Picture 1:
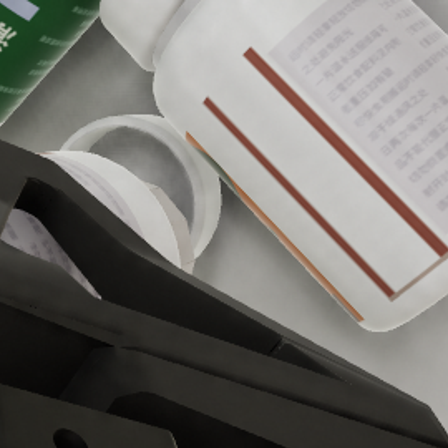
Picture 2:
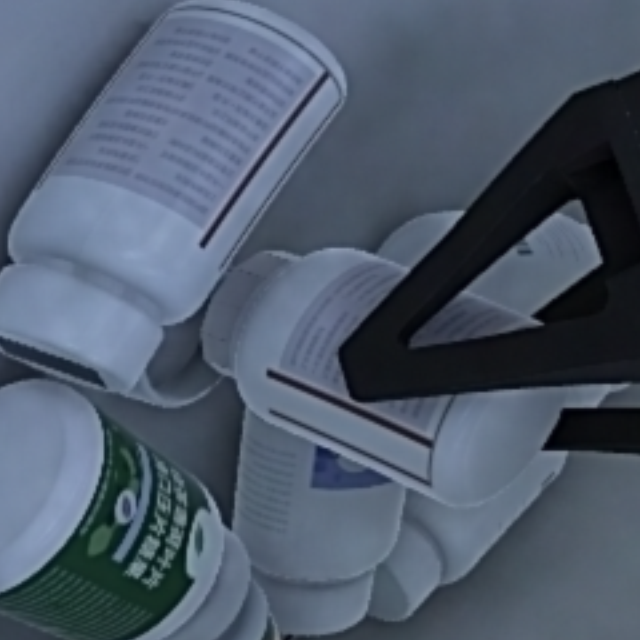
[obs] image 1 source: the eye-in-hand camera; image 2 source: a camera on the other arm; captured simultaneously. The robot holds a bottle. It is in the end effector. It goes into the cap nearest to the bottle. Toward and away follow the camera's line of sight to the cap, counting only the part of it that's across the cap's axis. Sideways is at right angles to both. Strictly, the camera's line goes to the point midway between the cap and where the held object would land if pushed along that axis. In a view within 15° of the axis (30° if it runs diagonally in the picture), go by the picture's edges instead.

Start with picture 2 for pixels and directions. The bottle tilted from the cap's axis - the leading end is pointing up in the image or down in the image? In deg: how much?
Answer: up, 6°
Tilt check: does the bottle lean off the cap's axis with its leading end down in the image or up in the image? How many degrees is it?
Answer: up, 6°
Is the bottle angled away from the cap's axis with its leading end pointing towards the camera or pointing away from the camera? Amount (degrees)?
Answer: towards, 1°
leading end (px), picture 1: (123, 252)
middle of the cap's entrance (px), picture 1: (119, 204)
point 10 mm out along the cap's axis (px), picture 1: (100, 210)
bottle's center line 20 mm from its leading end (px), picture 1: (74, 267)
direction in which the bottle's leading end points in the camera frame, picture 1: [0.55, -0.16, 0.82]
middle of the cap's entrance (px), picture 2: (197, 334)
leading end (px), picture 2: (251, 311)
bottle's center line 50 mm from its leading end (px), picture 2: (408, 375)
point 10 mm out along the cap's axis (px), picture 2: (226, 341)
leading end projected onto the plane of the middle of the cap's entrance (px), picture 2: (223, 305)
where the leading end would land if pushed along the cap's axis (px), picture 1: (140, 245)
